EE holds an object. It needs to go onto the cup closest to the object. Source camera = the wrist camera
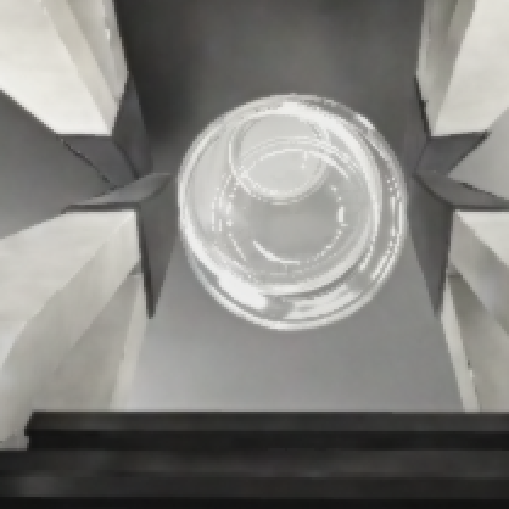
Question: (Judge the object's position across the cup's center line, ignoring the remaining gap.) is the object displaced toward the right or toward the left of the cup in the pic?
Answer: toward the right
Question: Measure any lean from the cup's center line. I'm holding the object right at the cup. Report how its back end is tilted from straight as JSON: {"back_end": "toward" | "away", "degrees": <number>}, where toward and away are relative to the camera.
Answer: {"back_end": "toward", "degrees": 13.1}
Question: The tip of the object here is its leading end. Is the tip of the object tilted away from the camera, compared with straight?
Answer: Yes
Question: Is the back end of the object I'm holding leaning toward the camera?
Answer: Yes.
